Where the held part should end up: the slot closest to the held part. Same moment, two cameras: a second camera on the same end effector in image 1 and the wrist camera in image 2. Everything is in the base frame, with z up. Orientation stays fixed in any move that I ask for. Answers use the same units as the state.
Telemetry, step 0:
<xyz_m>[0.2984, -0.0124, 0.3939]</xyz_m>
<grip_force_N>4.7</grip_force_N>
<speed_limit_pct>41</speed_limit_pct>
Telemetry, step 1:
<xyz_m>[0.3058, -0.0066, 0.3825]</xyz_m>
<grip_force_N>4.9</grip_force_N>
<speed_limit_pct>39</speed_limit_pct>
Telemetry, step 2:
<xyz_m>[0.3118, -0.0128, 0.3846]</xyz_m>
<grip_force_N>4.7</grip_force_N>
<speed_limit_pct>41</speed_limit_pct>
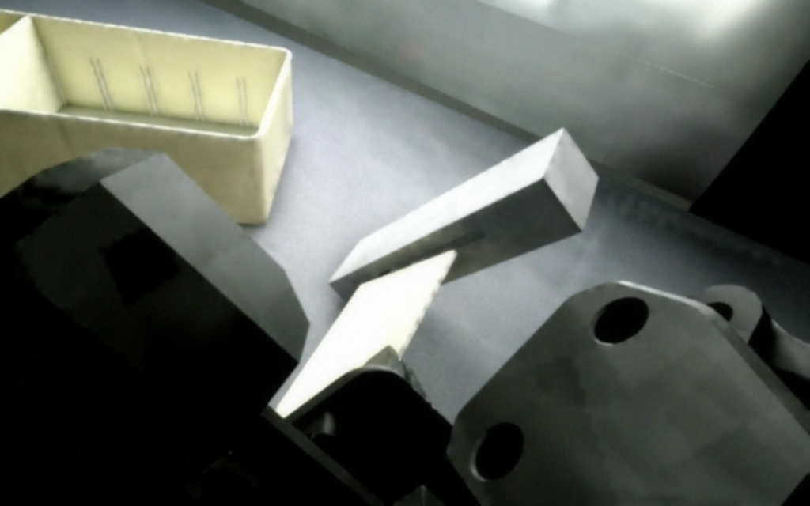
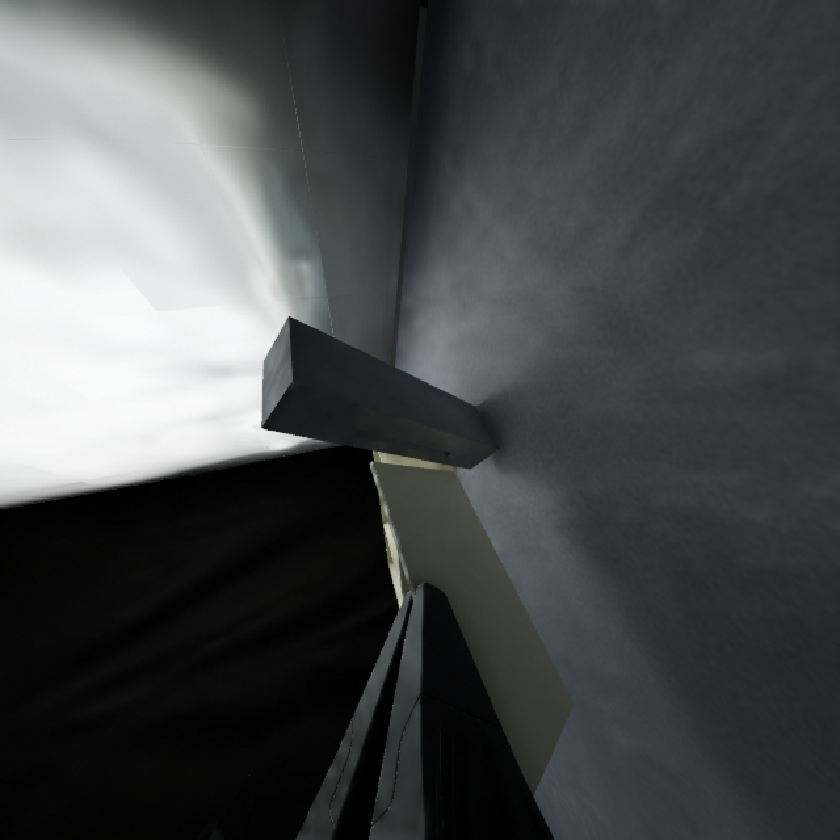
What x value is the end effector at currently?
0.3118
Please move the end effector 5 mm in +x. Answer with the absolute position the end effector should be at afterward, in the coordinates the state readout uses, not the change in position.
[0.3168, -0.0128, 0.3846]
